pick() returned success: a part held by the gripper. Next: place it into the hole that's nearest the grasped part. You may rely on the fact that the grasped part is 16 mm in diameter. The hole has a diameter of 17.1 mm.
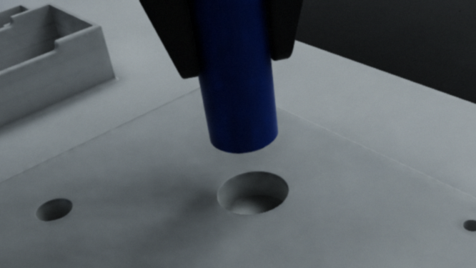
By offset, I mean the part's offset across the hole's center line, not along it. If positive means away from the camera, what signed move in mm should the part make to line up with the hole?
-4.3 mm
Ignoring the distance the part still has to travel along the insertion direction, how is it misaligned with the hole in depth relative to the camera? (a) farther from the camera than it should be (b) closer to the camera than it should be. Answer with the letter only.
a
